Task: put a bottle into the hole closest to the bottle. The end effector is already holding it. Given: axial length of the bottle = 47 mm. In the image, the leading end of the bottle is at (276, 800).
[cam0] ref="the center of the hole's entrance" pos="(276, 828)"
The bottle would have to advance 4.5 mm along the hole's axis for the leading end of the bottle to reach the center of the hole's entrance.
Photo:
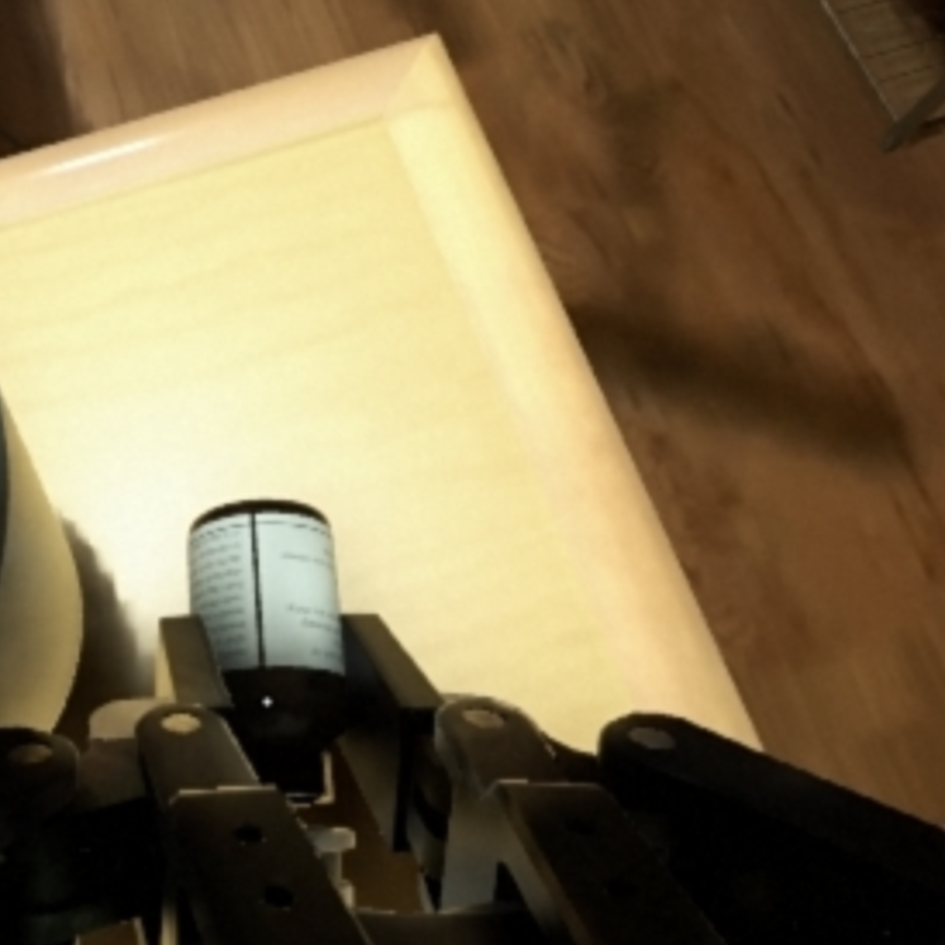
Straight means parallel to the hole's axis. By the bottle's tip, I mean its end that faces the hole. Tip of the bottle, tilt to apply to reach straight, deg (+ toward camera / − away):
-8°
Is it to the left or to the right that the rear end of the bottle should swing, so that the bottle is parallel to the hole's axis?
right
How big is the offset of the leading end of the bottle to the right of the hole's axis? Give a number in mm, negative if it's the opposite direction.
0.1
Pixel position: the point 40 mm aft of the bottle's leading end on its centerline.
(260, 561)
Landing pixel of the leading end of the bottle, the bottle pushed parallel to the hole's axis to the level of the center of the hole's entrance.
(277, 831)
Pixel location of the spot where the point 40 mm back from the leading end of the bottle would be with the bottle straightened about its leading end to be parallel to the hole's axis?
(268, 552)
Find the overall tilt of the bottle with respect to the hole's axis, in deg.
8°
